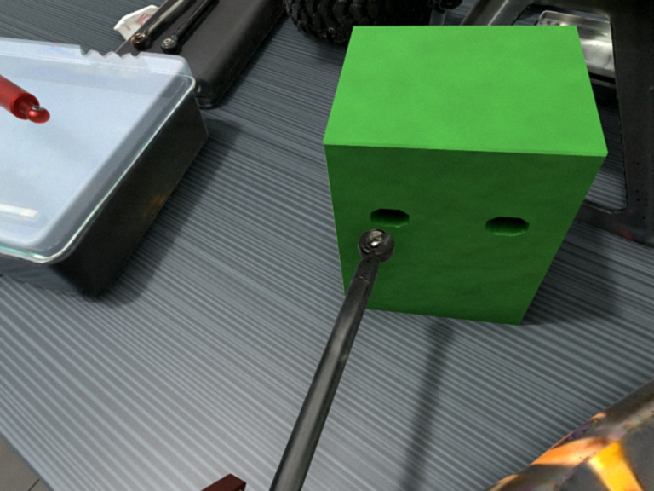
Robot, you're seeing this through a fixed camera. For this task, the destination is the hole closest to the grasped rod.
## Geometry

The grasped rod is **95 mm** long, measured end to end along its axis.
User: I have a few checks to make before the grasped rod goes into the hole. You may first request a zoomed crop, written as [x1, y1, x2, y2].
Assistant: [270, 160, 470, 360]
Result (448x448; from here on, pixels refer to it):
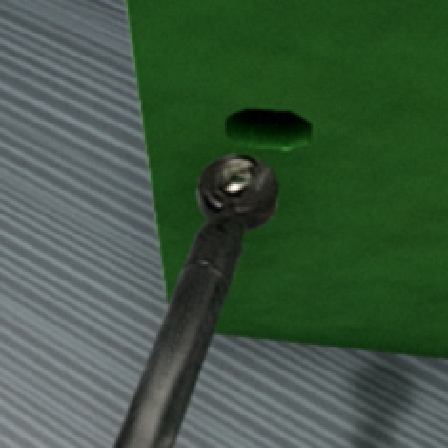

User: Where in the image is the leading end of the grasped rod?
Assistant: (249, 163)

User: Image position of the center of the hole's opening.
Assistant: (268, 129)

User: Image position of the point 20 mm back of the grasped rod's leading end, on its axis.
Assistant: (198, 295)

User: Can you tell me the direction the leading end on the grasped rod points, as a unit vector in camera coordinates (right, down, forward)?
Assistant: [0.34, -0.74, 0.58]

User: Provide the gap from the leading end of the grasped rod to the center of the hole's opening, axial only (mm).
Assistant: 6 mm

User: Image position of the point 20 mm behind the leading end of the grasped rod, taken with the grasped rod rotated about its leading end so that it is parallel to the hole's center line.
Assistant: (229, 307)

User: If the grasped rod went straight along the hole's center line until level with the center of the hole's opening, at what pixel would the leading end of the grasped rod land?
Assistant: (254, 123)

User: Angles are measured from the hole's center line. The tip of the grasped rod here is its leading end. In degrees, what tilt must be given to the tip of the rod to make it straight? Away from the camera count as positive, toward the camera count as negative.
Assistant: -3°

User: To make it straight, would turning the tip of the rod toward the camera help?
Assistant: Yes

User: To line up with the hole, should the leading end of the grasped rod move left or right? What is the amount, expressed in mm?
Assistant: Right, 2 mm

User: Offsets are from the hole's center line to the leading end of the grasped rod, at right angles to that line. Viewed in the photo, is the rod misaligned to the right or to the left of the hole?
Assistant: Left

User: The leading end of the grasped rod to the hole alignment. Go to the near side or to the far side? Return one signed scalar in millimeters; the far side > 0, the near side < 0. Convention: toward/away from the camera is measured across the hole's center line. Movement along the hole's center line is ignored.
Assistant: 1

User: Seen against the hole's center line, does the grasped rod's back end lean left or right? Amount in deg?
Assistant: Left, 10°

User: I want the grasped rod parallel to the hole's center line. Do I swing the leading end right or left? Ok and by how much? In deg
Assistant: Left, 10°
